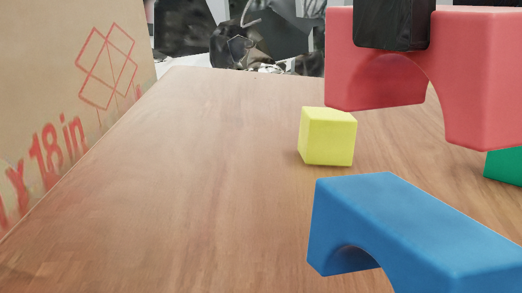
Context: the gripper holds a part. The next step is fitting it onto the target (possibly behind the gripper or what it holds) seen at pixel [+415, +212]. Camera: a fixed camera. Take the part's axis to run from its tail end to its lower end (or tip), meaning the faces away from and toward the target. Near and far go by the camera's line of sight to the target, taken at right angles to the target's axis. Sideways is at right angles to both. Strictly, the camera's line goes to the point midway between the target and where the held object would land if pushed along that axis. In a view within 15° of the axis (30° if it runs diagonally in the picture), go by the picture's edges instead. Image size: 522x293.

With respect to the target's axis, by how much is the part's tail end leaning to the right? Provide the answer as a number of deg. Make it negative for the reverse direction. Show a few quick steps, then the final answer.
Lower end at x=432, y=120
20 mm back along its center line: x=437, y=44
If it were straight, that would be at x=445, y=45
The difference has a component of 8.6 px to the left
At about 4.12 px/mm, that's 8.6 / 4.12 = 2.1 mm
Its tail end leans asin(2.1 / 20) = 6° that way, so its lower end points to the right
Final answer: -6
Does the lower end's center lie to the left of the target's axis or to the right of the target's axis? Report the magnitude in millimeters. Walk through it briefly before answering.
Lower end at x=432, y=120, target at x=415, y=212
Gap along the axis ≈ 26.4 mm
Pushed straight on, it lands at x=416, y=211
Its miss has a component of 1.0 px to the right
Scale that way ≈ 3.83 px/mm
Offset = 1.0 / 3.83 = 0.3 mm
Final answer: Right, 0.3 mm
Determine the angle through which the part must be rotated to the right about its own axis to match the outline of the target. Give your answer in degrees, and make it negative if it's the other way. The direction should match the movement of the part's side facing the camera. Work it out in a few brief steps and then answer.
Across its lower end, its midline runs from x=388, y=126 to x=474, y=115
Matched to the target, that would run from x=387, y=126 to x=475, y=115
So it's rolled about 2° to the right
Final answer: -2
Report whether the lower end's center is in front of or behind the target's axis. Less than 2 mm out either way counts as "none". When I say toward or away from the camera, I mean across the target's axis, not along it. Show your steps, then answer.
Lower end at x=432, y=120, target at x=415, y=212
Gap along the axis ≈ 26.4 mm
Pushed straight on, it lands at x=416, y=211
Its miss has a component of 1.1 px away from the viewer
Scale that way ≈ 1.37 px/mm
Offset = 1.1 / 1.37 = 0.8 mm
Final answer: none
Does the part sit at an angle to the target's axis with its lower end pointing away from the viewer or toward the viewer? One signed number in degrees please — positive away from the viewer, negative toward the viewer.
-2
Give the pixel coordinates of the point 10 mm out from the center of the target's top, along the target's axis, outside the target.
x=421, y=178
